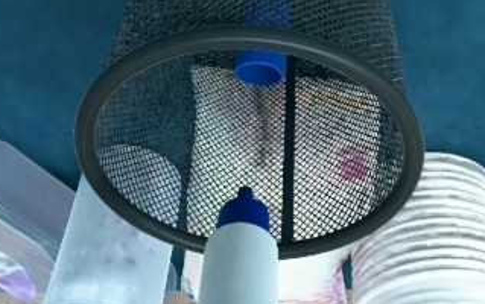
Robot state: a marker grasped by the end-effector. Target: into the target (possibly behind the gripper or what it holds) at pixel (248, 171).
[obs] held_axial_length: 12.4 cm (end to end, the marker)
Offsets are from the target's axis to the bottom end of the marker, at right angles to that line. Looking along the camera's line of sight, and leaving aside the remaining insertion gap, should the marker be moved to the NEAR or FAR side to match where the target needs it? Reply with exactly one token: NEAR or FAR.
NEAR

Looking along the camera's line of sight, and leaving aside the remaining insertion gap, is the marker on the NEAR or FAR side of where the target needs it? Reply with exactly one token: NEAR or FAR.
FAR

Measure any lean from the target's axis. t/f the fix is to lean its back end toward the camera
false
